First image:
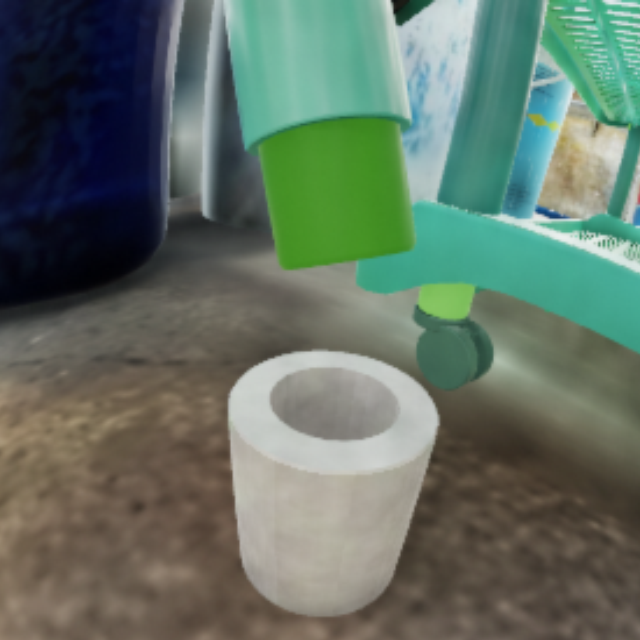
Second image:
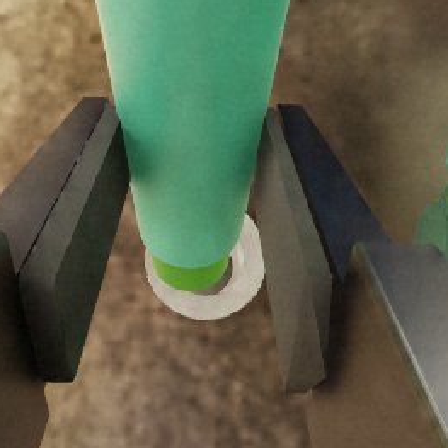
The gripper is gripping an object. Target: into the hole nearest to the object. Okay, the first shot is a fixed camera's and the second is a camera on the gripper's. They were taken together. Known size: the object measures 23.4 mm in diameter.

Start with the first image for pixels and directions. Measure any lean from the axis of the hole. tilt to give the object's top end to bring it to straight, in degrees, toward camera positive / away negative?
+11.5°
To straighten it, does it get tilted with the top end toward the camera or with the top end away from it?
Top toward
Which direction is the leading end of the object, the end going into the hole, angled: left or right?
right
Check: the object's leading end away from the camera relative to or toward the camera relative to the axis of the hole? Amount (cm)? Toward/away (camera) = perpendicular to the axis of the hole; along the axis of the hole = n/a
0.55 cm toward
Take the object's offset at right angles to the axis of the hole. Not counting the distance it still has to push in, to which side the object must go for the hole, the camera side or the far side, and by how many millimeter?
To the far side, 5.5 mm.
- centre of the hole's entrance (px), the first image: (335, 399)
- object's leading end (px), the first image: (348, 257)
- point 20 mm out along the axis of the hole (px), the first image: (348, 297)
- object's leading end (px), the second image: (190, 256)
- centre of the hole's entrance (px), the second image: (206, 257)
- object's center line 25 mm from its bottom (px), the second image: (190, 205)
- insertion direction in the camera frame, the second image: [-0.04, 0.20, 0.98]
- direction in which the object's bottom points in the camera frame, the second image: [-0.04, 0.52, 0.85]
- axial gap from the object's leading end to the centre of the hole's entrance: 2.82 cm
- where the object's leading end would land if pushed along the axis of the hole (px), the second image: (190, 264)
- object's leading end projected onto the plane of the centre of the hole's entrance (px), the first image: (328, 416)
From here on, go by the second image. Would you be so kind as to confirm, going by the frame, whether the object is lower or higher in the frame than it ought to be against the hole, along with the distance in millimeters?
Lower, 2.4 mm
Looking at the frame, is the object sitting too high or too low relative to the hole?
Too low
